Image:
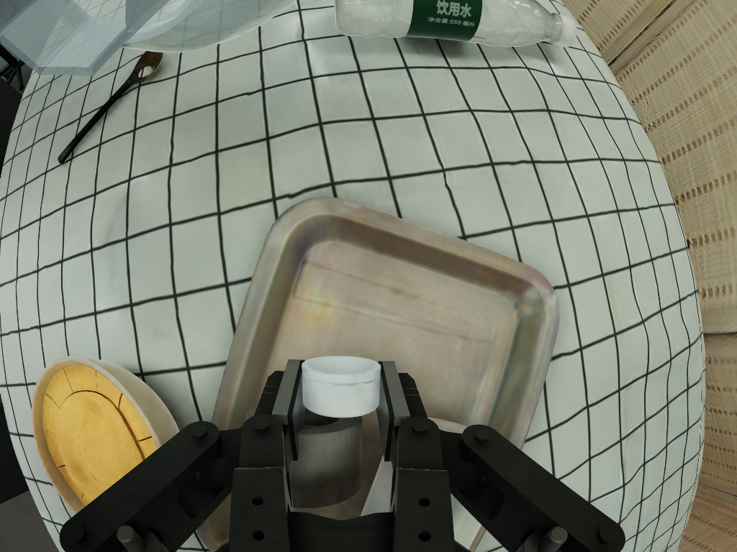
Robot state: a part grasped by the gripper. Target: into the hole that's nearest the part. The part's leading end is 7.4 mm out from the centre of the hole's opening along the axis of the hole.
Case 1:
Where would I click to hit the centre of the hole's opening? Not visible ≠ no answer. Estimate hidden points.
(304, 415)

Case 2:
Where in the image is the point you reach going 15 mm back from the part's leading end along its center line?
(341, 368)

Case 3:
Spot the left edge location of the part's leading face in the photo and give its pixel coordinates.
(302, 403)

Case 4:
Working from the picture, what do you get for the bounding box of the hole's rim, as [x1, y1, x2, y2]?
[267, 405, 341, 426]

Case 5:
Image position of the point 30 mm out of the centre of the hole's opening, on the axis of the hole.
(304, 346)

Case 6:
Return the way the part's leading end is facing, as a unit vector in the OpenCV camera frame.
[-0.03, 1.00, -0.03]

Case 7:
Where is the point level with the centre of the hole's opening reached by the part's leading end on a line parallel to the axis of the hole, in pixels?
(340, 421)

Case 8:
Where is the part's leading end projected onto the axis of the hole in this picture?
(303, 398)

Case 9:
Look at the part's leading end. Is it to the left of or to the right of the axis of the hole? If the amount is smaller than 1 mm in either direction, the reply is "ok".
Right

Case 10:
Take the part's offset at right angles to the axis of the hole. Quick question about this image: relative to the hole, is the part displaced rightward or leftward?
It's displaced rightward.

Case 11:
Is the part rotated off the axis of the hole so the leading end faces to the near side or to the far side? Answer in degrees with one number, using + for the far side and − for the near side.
+6

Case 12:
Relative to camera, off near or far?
Near

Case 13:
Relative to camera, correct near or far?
Far
